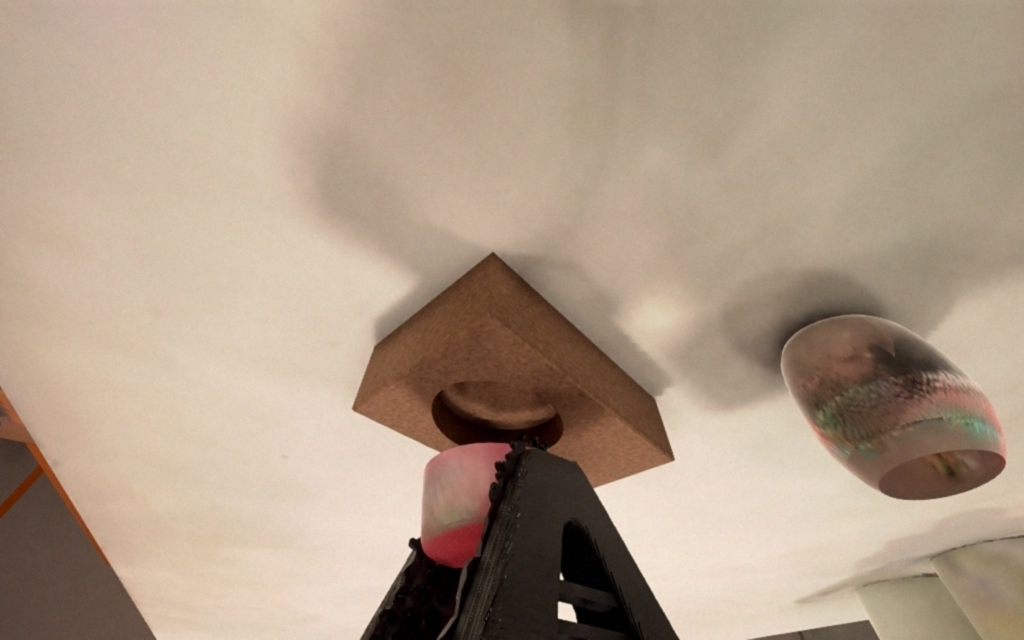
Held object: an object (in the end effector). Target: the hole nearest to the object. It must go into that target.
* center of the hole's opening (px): x=497, y=423
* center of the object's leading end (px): x=495, y=478
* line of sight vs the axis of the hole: 58°
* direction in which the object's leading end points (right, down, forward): [-0.13, -0.68, 0.72]
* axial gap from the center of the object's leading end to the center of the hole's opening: 13.5 mm
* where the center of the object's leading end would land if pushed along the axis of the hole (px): x=496, y=424
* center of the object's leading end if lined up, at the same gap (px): x=495, y=477

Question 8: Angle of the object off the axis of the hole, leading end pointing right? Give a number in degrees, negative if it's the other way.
-8
